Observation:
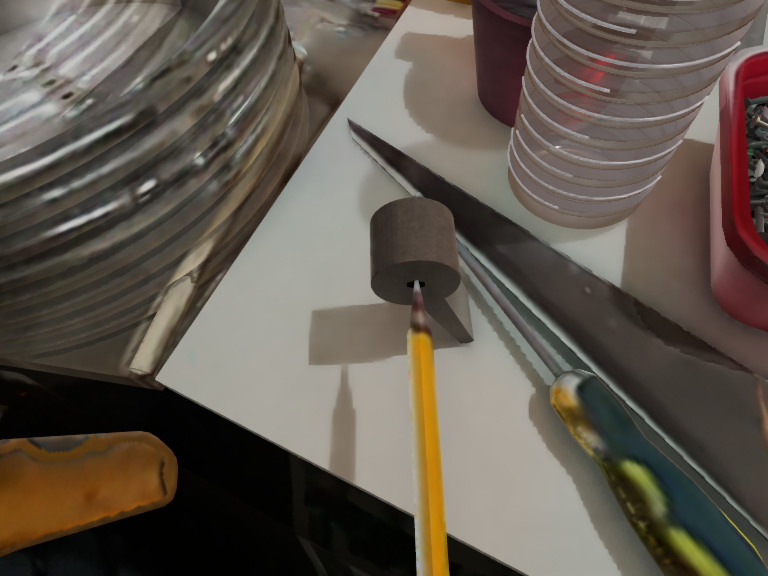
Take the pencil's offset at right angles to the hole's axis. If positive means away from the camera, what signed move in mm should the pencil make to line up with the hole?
+6.0 mm
